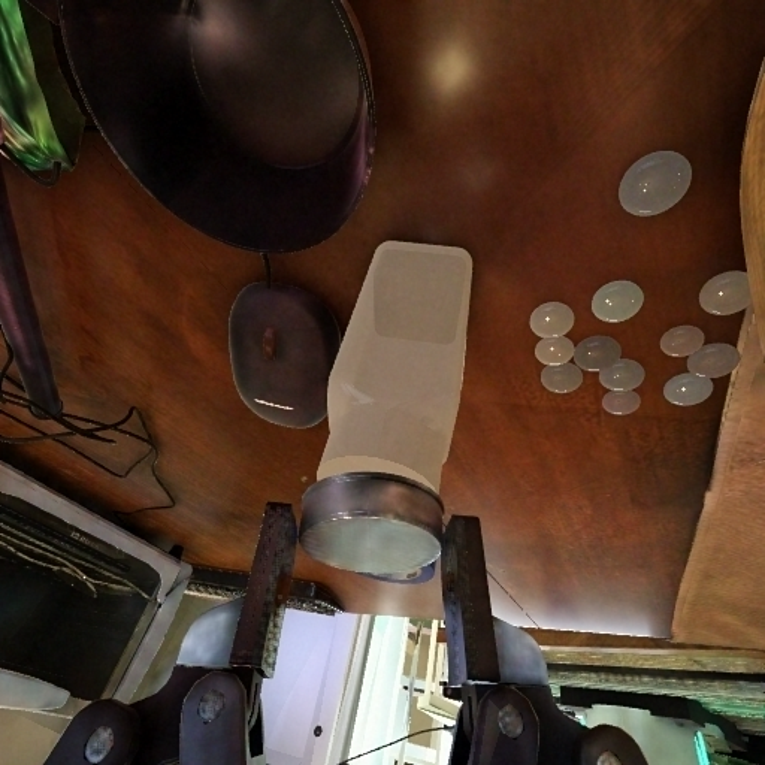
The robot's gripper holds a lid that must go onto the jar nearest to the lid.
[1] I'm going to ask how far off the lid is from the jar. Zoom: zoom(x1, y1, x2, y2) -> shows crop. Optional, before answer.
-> zoom(290, 390, 540, 640)
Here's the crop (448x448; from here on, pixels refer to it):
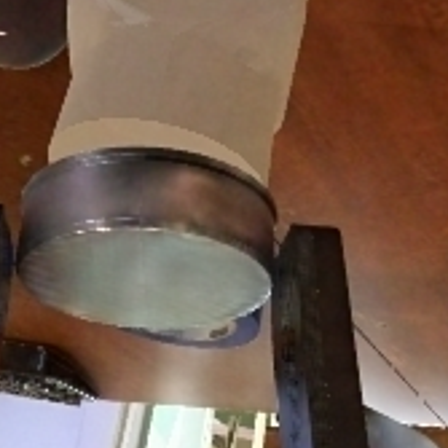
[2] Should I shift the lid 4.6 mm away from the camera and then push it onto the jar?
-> No. That move goes the wrong way. Tilt the lid's rear end 8 degrees left and 2 degrees away from the camera, pivoting on its leading end. Move the lid 4.6 mm toward the camera. Then slide it straight on.
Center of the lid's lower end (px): (148, 213)
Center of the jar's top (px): (155, 180)
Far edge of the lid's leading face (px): (137, 264)
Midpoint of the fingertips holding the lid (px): (148, 225)
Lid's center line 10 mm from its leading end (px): (144, 271)
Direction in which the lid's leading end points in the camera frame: [0.05, -0.73, 0.68]
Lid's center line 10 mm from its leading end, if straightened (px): (135, 270)
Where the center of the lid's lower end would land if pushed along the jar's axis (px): (153, 193)
